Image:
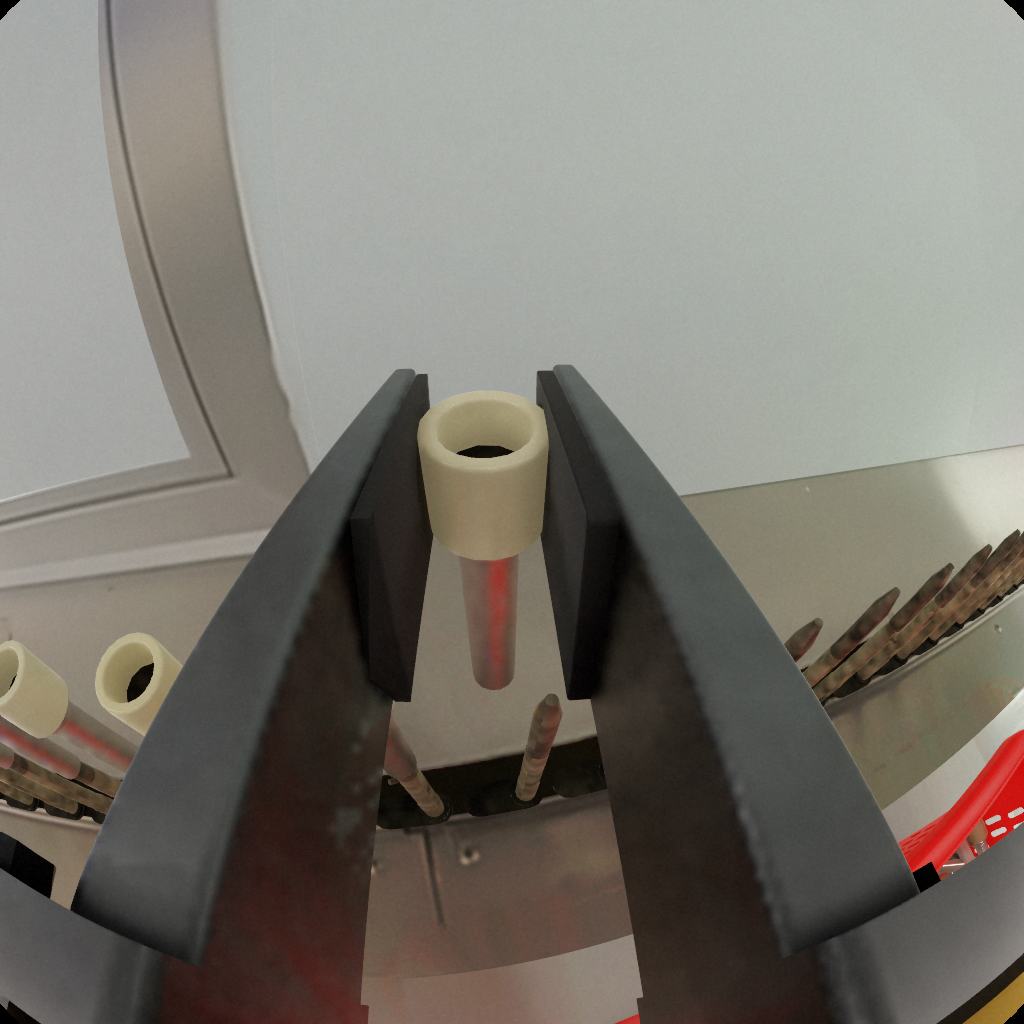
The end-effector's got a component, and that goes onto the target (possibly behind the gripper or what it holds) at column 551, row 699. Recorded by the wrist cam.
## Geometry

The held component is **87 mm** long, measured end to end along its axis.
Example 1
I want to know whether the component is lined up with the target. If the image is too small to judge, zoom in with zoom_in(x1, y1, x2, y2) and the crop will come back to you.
zoom_in(420, 580, 590, 750)
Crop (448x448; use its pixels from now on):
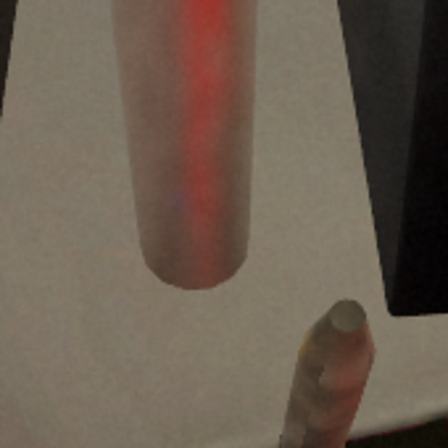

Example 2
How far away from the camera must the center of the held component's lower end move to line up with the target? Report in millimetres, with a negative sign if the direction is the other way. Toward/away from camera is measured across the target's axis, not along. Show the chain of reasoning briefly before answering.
Lower end at (194,241), target at (347,315)
Gap along the axis ≈ 1.3 mm
Pushed straight on, it lands at (194,246)
Its miss has a component of 51.5 px away from the camera
Scale that way ≈ 8.19 px/mm
Offset = 51.5 / 8.19 = 6.3 mm
=> -6.3

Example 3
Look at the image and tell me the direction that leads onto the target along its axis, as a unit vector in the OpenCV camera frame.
[-0.03, 0.69, 0.73]

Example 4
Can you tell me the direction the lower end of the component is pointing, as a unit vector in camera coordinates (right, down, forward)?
[-0.01, 0.70, 0.72]

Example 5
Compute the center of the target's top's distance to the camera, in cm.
14.4 cm

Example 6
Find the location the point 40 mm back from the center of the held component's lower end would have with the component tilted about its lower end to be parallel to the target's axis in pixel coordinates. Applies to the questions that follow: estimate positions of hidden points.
(193,45)

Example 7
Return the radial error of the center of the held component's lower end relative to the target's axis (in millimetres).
18.7 mm
